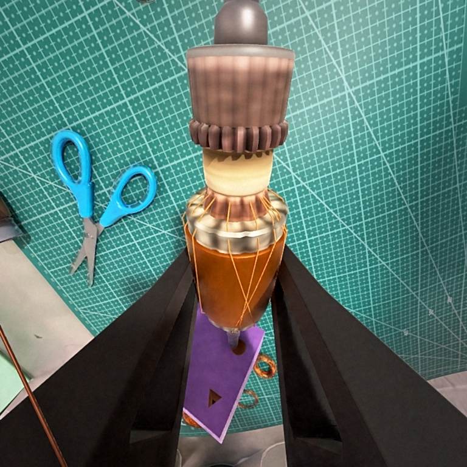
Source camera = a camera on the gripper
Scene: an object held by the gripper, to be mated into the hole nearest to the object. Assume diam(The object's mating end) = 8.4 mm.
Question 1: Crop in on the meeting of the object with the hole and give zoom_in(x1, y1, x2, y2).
zoom_in(170, 290, 270, 390)
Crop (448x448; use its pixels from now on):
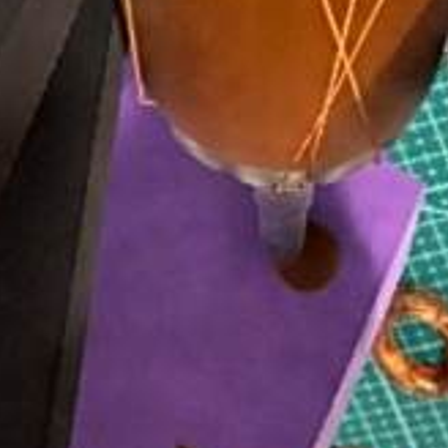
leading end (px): (282, 239)
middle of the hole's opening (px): (306, 255)
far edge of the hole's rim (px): (308, 221)
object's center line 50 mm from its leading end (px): (286, 64)
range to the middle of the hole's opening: 14.6 cm
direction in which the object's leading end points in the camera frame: [-0.01, 0.77, 0.64]
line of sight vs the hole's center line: 20°
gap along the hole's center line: 0.0006 m
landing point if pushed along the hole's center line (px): (282, 240)
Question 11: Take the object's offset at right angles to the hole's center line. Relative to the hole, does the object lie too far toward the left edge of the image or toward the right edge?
It lies too far toward the left edge.
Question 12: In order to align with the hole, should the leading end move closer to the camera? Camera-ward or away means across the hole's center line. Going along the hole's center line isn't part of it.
yes
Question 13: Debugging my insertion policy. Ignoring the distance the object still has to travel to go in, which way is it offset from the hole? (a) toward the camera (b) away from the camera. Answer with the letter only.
b
